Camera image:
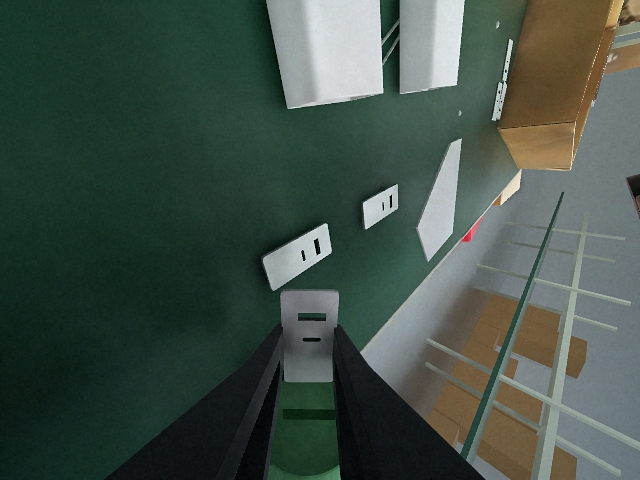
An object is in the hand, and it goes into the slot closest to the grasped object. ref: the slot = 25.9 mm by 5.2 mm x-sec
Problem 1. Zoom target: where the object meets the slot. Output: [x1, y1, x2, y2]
[190, 240, 430, 480]
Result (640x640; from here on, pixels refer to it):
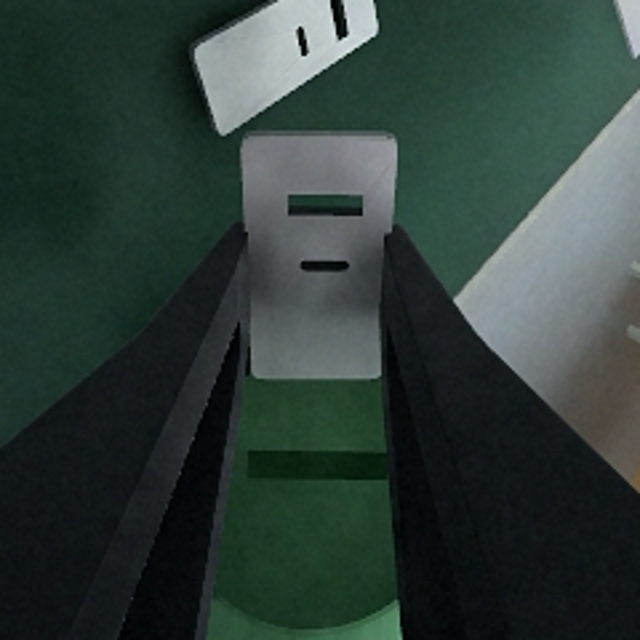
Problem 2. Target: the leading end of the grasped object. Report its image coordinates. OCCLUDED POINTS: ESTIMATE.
[317, 373]
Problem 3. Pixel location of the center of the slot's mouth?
[316, 464]
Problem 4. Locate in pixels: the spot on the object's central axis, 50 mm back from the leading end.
[319, 139]
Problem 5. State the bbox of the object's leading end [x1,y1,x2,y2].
[252, 368, 381, 379]
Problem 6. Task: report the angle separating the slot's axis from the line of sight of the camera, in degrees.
37°
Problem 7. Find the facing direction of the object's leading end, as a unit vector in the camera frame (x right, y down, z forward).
[-0.03, 0.92, 0.40]
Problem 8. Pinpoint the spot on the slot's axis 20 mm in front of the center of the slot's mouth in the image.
[315, 378]
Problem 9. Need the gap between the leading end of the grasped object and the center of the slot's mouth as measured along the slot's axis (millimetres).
18.2 mm
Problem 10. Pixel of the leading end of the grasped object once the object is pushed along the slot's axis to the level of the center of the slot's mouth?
[317, 450]
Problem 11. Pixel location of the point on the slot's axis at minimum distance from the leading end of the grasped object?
[315, 386]
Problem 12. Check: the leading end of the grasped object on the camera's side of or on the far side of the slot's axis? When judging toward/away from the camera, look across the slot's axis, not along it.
Far side
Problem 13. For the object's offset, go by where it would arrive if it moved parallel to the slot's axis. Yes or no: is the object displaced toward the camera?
No
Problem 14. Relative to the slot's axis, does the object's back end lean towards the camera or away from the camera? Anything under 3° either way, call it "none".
Towards
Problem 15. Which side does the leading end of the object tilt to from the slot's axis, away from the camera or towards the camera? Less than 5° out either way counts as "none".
Away
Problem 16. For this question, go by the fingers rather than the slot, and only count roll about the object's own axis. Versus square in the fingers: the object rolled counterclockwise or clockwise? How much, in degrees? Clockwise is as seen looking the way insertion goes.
Counterclockwise, 1°
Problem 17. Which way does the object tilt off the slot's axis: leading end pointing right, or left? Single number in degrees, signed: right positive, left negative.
-1
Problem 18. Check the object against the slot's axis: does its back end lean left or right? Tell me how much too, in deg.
Right, 1°
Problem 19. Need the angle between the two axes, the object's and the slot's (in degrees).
7°
